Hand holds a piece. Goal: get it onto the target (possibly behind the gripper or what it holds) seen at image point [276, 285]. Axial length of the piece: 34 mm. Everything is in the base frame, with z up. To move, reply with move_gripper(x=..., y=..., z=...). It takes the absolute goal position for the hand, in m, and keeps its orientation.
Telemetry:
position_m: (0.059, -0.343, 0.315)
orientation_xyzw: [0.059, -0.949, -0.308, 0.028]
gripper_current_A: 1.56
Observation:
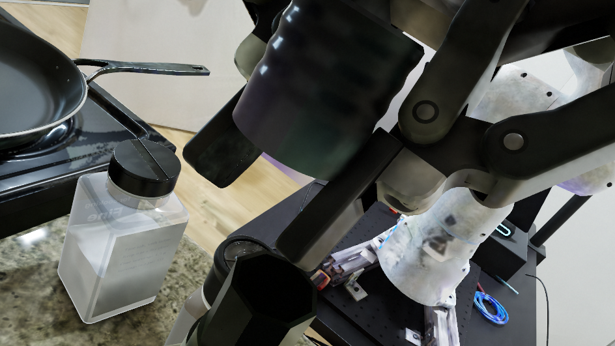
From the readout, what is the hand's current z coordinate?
0.315 m
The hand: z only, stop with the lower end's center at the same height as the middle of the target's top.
move_gripper(x=0.059, y=-0.343, z=0.280)
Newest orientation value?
[0.059, -0.949, -0.308, 0.028]
